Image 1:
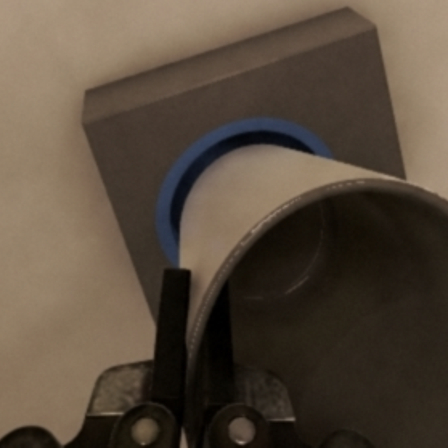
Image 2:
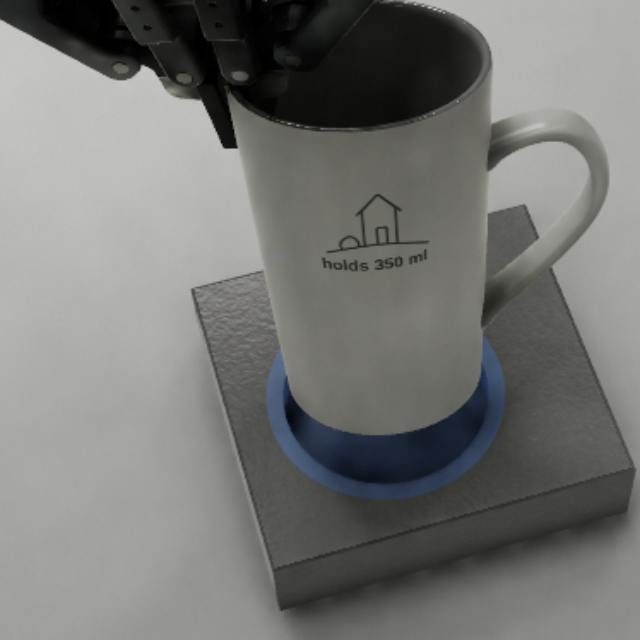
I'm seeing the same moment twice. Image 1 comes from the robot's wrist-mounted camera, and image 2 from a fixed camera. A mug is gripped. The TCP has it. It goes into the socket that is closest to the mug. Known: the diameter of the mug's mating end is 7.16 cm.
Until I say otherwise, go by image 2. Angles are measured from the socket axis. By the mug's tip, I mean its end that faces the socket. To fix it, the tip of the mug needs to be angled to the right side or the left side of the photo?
It needs to be angled to the left side.
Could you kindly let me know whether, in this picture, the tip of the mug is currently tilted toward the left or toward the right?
The tip is tilted toward the right.
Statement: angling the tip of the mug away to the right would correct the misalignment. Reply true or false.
false
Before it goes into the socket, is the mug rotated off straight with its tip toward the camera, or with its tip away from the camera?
It's rotated with its tip toward the camera.
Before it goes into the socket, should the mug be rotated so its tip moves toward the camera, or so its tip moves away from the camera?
It should be rotated so its tip moves away from the camera.
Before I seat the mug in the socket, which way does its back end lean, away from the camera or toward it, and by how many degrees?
Away from the camera, by 20.1 degrees.
